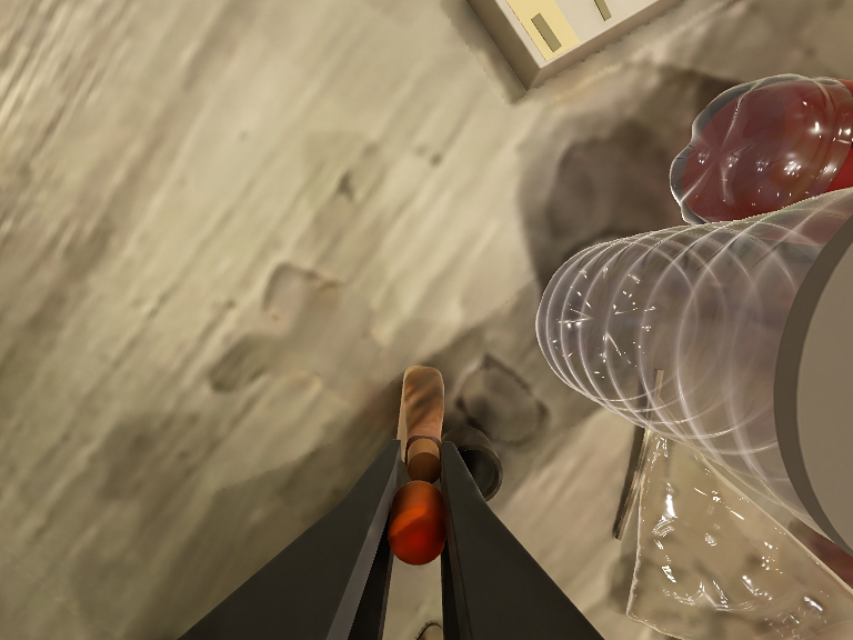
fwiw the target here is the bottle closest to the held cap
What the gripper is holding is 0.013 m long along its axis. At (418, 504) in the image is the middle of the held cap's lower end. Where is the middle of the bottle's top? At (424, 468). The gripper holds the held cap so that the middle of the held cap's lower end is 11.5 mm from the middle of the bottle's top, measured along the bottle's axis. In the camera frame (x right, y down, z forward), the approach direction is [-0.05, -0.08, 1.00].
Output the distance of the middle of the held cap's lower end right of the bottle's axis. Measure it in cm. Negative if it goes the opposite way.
-0.22
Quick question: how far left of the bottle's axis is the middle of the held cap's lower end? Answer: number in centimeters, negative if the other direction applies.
0.22
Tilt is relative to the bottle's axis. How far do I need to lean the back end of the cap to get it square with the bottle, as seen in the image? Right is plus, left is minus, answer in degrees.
3°
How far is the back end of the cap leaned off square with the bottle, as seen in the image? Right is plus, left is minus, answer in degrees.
-3°
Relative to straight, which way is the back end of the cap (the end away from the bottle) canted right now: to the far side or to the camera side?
Camera side
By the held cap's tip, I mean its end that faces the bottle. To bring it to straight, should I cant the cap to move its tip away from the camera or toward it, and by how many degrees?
Tip toward the camera, 3°
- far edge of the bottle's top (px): (425, 485)
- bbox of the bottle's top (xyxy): [407, 452, 441, 485]
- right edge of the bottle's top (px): (442, 467)
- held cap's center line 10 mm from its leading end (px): (417, 529)
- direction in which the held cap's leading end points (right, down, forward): [0.00, -0.02, 1.00]
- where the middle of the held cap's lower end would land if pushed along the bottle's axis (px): (417, 479)
